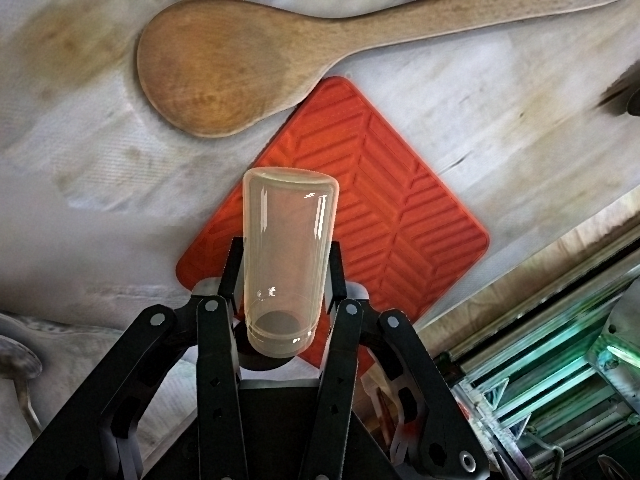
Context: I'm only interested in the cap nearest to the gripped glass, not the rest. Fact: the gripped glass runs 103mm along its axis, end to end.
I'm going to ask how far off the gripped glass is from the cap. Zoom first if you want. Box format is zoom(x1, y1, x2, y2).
zoom(160, 110, 510, 460)
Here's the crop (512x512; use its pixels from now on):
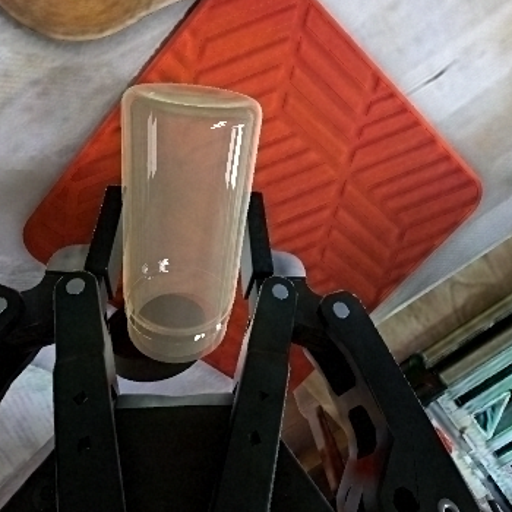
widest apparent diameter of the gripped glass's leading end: 99 px
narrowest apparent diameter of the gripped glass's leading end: 74 px
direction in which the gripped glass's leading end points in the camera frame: [-0.12, 0.90, 0.41]
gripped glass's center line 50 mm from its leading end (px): [185, 227]
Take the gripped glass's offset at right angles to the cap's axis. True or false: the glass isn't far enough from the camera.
True
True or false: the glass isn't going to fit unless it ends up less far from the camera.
False
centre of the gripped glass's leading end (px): [178, 321]
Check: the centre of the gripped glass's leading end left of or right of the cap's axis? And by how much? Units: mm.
right, 10.6 mm
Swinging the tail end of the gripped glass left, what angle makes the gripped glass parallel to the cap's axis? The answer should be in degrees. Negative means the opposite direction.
5
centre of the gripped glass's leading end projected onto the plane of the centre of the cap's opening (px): [179, 334]
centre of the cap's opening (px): [155, 322]
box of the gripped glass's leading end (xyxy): [128, 288, 226, 363]
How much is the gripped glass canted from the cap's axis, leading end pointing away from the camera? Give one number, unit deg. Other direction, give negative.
9
